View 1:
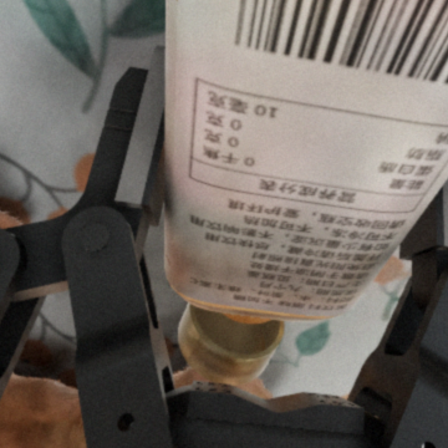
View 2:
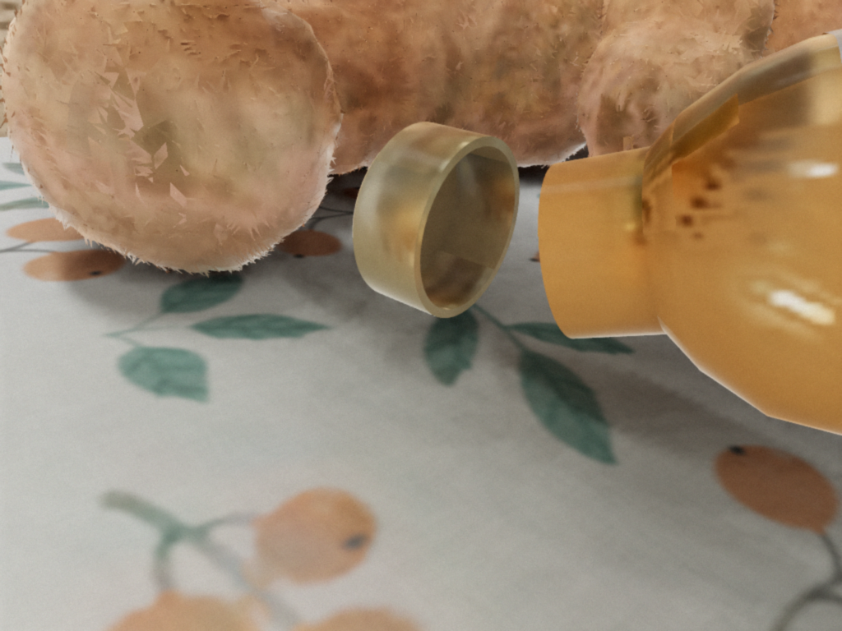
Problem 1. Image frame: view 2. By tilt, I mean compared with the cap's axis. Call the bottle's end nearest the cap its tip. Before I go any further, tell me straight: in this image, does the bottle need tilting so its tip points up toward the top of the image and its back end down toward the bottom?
Yes
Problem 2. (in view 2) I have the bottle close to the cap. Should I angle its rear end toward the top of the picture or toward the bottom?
Bottom
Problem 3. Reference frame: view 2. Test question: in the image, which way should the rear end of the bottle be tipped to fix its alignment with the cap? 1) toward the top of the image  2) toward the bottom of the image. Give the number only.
2
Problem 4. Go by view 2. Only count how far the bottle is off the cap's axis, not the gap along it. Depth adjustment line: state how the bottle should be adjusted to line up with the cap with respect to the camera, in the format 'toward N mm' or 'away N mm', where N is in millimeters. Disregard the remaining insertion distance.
toward 2 mm
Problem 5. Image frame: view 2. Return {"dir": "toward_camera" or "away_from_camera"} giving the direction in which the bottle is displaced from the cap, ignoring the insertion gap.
{"dir": "away_from_camera"}
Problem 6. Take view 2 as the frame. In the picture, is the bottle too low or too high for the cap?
It's too high in the picture.
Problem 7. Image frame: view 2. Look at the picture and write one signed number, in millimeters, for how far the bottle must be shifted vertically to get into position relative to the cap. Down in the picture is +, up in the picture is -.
+2 mm
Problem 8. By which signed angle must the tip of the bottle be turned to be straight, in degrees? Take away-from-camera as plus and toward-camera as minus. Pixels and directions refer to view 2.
+3°
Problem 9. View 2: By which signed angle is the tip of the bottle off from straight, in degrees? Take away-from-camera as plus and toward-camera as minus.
-3°
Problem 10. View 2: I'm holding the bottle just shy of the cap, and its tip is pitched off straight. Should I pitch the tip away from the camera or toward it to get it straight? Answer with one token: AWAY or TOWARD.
AWAY
